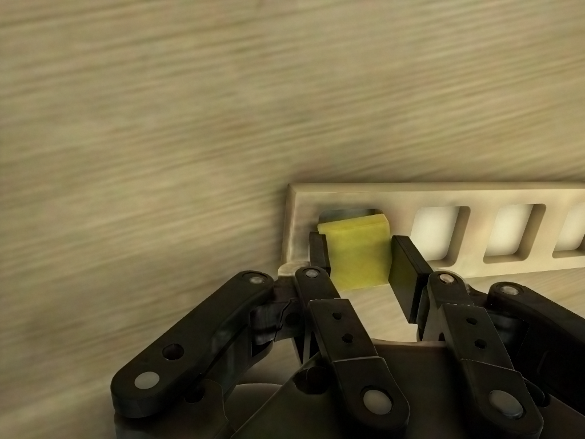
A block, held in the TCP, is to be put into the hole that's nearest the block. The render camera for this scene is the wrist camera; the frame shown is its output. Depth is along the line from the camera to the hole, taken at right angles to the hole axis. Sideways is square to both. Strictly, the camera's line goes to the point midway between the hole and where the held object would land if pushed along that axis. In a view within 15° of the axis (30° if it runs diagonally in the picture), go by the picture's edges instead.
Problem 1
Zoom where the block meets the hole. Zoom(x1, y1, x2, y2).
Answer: zoom(270, 150, 400, 280)
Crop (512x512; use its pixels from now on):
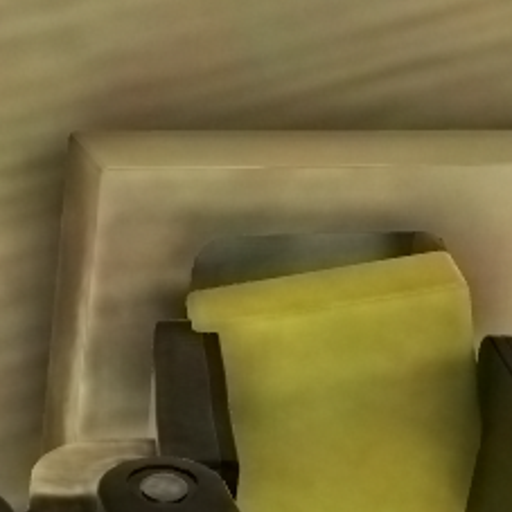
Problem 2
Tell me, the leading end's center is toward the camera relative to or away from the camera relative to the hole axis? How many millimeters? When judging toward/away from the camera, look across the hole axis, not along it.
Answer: Toward, 1 mm
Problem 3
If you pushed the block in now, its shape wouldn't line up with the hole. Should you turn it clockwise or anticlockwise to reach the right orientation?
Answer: Turn it clockwise.
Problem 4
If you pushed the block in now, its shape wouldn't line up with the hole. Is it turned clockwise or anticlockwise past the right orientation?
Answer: It's turned anticlockwise past it.
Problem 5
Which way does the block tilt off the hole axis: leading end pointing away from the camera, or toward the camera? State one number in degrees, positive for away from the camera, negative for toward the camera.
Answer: 12
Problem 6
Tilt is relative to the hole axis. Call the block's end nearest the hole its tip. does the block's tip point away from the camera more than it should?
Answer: yes
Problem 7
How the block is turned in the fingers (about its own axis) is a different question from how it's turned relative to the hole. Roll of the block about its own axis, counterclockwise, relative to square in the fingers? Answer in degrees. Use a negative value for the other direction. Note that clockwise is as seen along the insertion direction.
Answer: 13
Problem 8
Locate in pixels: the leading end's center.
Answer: x=331, y=387
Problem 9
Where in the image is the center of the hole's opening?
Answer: x=306, y=369
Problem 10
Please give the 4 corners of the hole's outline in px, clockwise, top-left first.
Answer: x=196, y=236, x=453, y=230, x=402, y=486, x=161, y=504
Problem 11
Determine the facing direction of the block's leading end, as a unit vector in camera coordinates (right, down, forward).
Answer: [0.00, -0.38, 0.92]
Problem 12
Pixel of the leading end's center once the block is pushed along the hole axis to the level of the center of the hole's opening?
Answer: x=304, y=358
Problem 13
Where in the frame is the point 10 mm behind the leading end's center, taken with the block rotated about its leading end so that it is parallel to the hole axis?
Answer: x=368, y=428
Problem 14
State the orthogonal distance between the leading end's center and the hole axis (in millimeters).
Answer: 2 mm
